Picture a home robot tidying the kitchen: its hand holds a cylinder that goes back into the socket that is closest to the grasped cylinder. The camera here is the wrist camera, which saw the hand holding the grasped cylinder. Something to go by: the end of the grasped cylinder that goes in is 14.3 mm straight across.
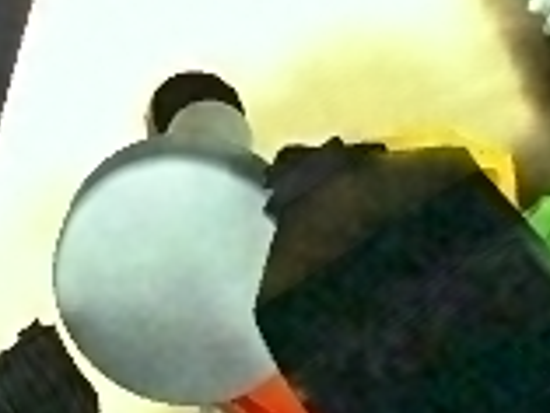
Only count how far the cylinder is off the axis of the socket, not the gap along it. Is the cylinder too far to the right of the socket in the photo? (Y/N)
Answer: Y
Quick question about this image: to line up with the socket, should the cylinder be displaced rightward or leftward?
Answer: It should be displaced leftward.
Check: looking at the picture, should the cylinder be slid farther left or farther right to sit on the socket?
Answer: Farther left
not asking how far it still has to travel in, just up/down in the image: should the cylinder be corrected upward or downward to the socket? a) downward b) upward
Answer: b
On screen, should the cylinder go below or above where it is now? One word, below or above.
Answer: above
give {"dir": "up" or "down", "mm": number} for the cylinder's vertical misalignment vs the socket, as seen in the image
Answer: {"dir": "down", "mm": 2.7}
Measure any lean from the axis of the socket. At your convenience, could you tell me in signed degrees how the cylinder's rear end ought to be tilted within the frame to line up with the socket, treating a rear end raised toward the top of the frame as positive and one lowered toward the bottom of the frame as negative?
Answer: +7°
